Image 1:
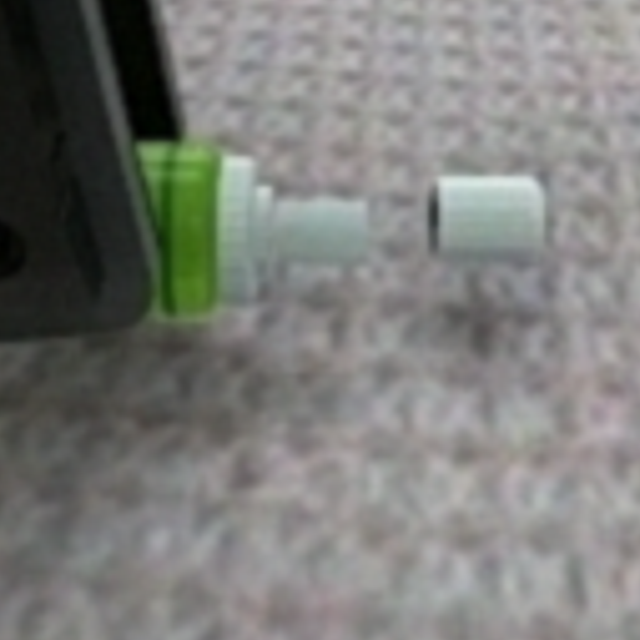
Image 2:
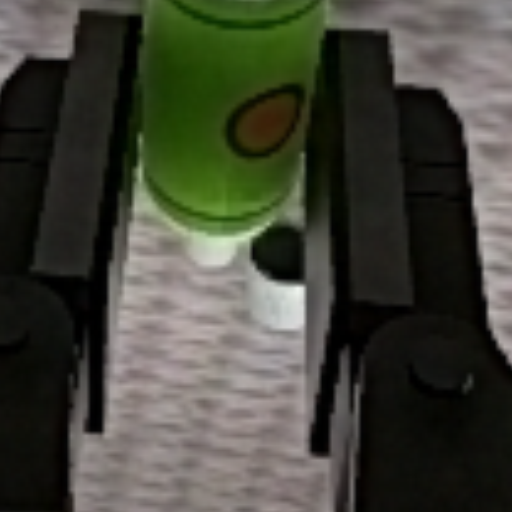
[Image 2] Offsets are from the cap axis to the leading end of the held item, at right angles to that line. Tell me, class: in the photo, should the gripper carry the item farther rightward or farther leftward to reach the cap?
It should carry it farther rightward.

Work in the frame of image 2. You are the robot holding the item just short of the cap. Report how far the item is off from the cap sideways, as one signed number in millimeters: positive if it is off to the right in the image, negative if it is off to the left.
-9 mm

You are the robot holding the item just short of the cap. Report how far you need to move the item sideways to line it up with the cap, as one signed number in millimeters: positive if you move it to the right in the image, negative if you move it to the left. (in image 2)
+9 mm

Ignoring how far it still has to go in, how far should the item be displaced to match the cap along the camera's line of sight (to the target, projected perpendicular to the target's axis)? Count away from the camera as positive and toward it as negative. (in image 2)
+5 mm

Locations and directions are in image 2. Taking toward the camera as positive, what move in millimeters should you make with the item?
-5 mm
